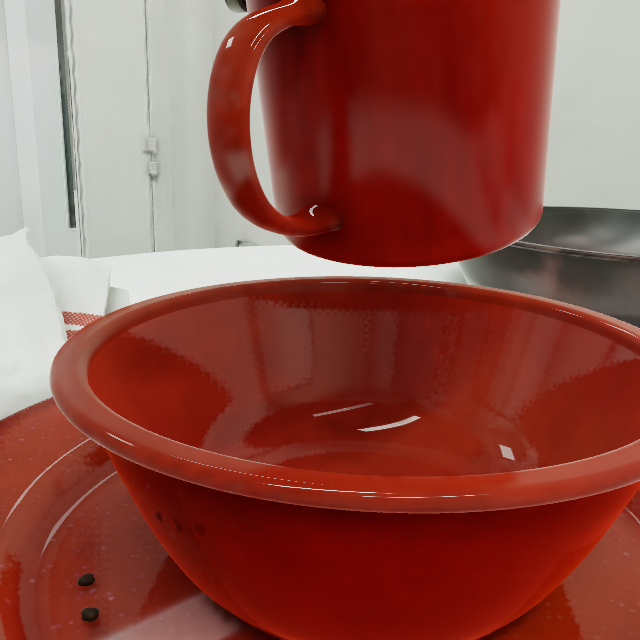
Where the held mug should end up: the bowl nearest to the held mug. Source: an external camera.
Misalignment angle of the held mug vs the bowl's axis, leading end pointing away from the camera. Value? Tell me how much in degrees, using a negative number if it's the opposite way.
14
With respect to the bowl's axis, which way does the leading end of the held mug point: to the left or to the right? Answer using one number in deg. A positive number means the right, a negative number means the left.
5
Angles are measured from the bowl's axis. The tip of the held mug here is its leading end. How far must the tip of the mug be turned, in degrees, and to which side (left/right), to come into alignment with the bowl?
5 degrees, left
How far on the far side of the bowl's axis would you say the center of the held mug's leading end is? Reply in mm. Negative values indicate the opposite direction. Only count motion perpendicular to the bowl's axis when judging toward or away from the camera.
34.2
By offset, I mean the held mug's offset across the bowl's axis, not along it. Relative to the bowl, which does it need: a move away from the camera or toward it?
toward
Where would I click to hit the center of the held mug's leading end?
(406, 215)
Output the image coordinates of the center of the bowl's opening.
(371, 341)
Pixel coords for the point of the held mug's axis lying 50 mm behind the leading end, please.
(401, 43)
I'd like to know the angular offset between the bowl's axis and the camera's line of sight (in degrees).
73°
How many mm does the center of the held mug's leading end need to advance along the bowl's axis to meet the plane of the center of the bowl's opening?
30.5 mm
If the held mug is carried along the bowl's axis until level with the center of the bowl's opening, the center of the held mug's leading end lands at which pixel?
(400, 311)
